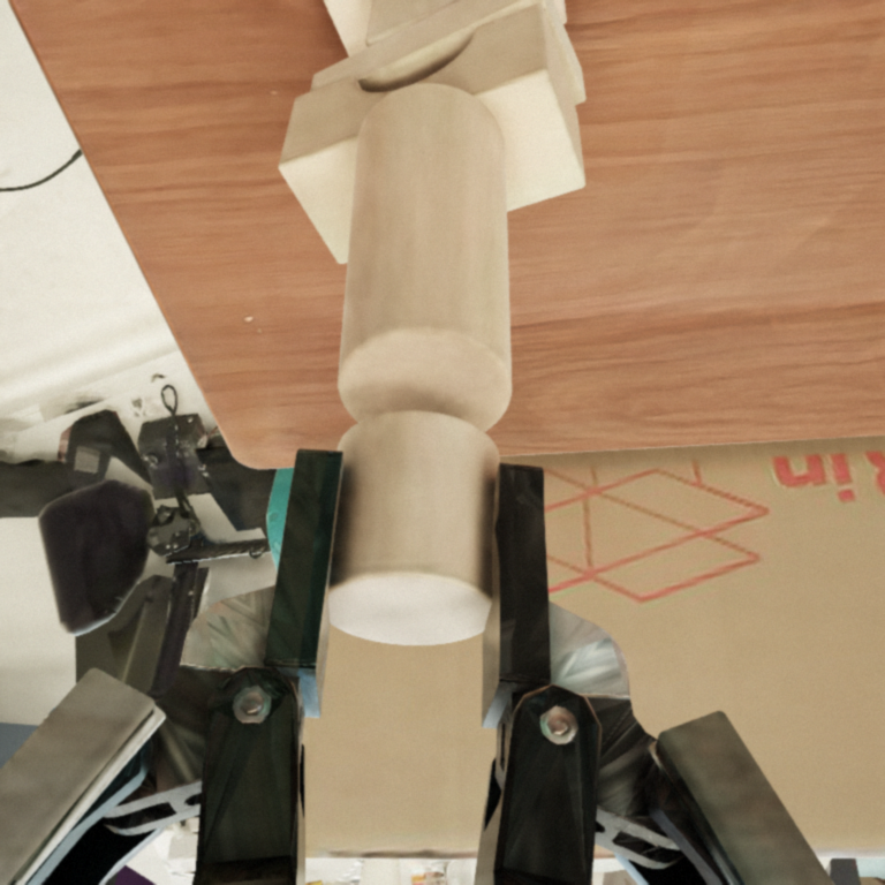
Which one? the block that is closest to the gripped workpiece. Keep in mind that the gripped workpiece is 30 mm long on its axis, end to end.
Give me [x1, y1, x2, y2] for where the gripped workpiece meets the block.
[190, 210, 700, 720]
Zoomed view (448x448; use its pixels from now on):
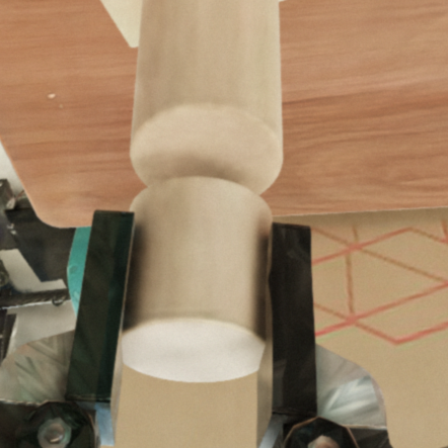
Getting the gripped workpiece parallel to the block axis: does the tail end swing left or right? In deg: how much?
right, 0.3°
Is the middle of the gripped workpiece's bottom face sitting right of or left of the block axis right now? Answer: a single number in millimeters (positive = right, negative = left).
0
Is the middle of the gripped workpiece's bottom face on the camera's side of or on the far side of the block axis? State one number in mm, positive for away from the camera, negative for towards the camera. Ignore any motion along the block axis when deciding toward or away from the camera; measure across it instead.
6
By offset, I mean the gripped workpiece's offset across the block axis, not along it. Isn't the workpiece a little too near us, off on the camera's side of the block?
No
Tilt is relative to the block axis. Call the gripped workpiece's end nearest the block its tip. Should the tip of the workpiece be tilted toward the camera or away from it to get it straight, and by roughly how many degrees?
Away from the camera, 5.3°
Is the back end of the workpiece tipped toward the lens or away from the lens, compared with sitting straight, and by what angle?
Away from the lens, 5.3°
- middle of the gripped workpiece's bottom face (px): (200, 216)
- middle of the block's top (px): (206, 160)
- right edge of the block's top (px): (283, 165)
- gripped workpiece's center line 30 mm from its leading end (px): (191, 354)
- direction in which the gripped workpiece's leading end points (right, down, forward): [0.04, -0.83, 0.56]
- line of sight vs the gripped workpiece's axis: 56.9°
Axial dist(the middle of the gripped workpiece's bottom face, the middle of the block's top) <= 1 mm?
no
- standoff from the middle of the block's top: 10 mm
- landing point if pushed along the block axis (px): (203, 180)
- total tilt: 5.3°
